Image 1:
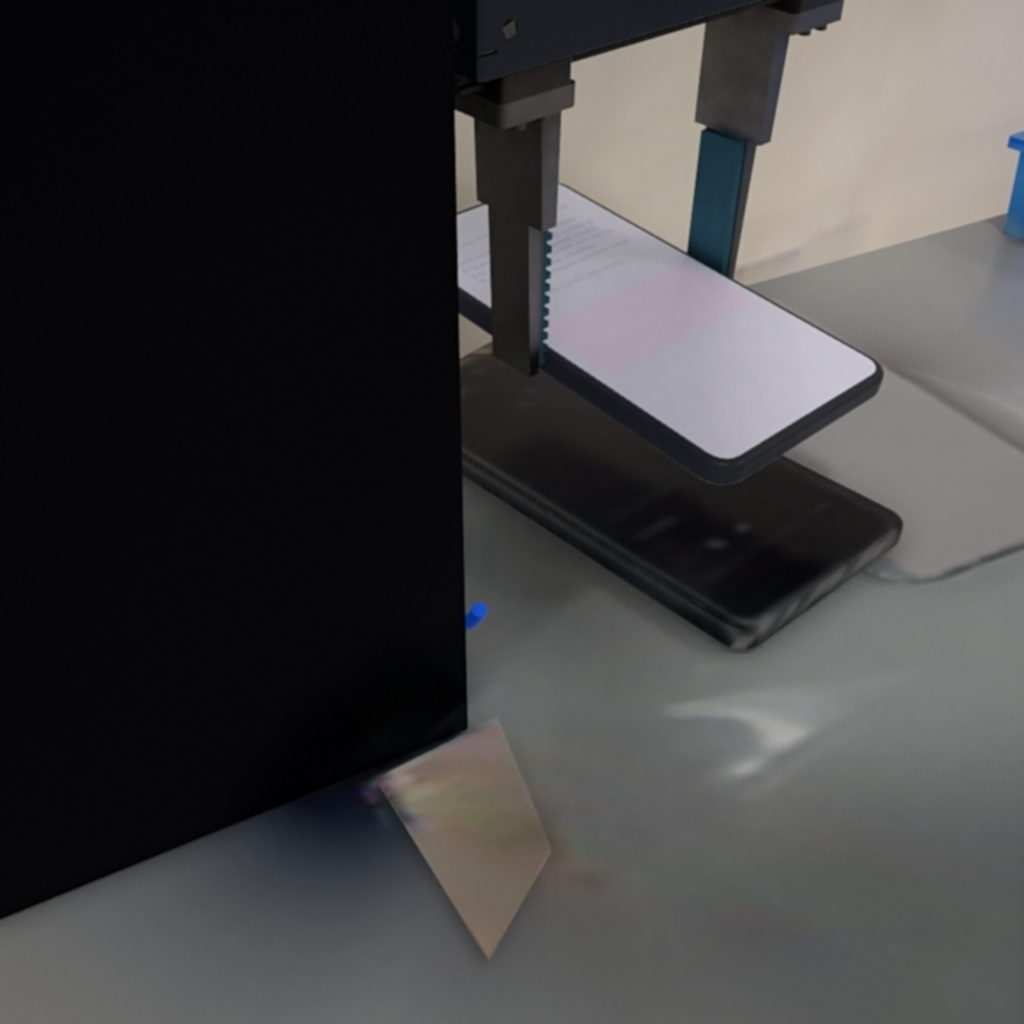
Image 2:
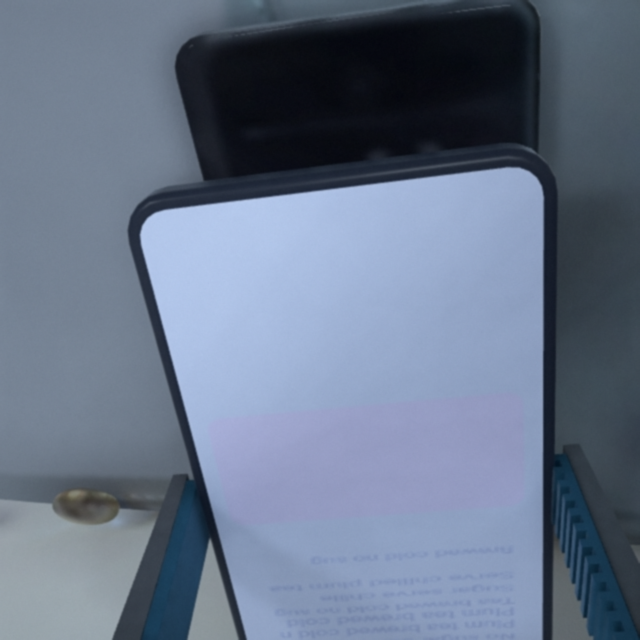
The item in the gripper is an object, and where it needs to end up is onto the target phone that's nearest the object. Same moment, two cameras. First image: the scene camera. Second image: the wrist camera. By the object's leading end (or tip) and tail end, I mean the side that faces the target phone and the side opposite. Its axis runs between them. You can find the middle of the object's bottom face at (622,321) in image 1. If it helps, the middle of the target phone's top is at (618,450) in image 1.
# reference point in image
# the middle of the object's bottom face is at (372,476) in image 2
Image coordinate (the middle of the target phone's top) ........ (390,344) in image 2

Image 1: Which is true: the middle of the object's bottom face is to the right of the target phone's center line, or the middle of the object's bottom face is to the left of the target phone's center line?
Left

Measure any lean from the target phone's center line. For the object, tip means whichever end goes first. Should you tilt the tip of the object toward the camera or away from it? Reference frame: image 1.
toward

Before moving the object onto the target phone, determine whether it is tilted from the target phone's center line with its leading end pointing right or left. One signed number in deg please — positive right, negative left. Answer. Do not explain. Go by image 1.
-5

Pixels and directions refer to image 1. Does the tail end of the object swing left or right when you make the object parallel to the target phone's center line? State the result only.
Left

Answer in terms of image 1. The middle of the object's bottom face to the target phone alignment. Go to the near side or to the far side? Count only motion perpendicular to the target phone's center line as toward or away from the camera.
Near side

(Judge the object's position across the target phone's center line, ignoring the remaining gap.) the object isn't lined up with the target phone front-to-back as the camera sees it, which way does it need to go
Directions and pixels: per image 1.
forward, toward the camera
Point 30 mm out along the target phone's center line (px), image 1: (623,374)
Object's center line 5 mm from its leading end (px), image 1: (624,308)
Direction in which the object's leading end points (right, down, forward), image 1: [-0.08, 0.74, 0.67]
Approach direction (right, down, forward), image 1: [0.00, 0.80, 0.60]
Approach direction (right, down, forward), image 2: [0.04, -0.54, 0.84]
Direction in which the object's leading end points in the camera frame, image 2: [0.05, -0.44, 0.90]
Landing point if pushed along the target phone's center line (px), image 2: (368,368)
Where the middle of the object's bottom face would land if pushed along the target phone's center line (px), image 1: (615,433)

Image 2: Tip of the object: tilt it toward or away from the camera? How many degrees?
Toward, 6°

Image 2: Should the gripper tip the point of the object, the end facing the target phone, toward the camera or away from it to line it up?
Toward the camera

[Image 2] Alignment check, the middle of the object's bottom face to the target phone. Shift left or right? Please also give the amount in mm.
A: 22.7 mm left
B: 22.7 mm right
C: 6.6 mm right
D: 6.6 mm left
C
